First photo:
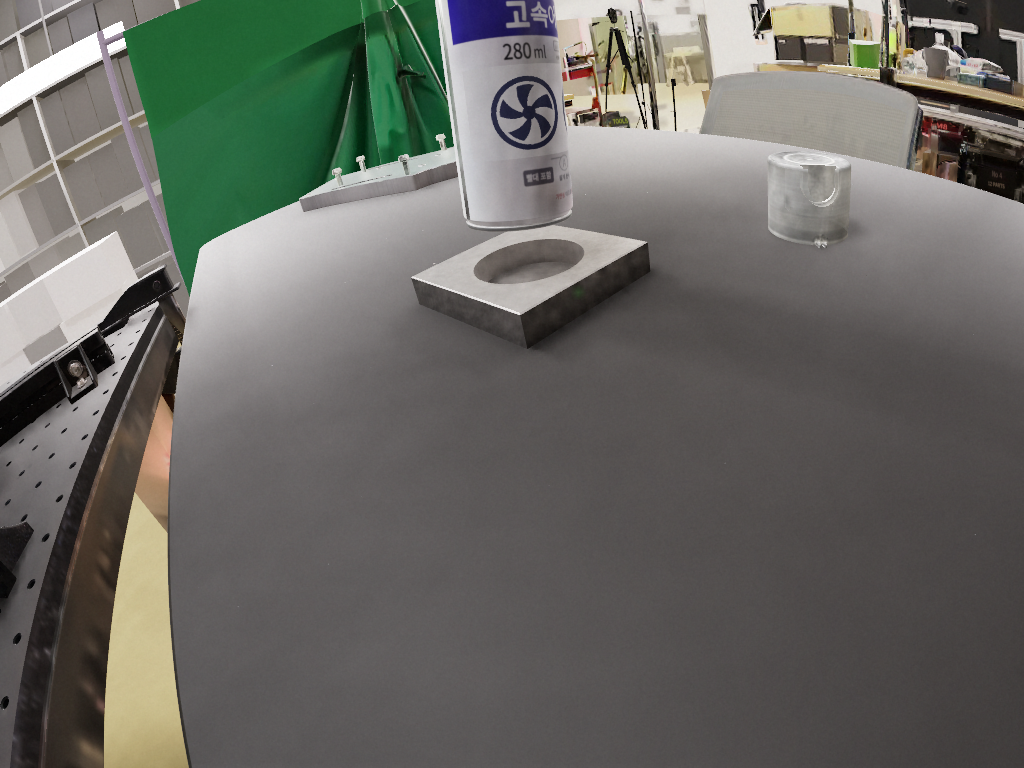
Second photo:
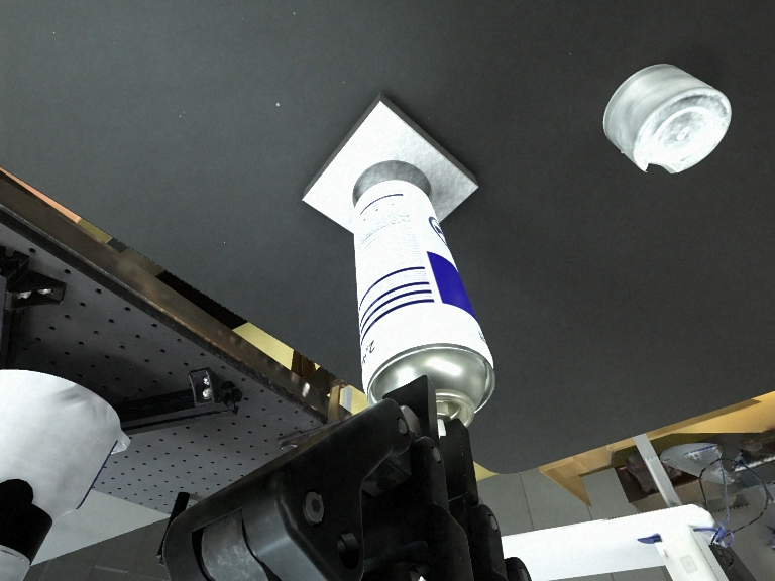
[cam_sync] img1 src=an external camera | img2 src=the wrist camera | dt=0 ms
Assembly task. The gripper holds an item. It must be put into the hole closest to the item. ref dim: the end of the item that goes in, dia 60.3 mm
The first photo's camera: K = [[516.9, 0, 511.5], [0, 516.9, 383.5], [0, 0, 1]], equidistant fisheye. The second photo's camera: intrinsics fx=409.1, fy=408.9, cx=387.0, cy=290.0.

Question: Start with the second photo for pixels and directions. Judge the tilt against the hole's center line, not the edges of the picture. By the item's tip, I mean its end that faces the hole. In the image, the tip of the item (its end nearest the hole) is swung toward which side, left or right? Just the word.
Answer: left
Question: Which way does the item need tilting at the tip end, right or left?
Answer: Right
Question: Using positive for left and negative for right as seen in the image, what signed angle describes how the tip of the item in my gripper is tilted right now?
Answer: 5°
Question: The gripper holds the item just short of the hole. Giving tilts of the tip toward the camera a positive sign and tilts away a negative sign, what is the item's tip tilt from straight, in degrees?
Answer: -5°
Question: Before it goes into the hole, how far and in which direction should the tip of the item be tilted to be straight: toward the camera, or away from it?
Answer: 5° toward the camera
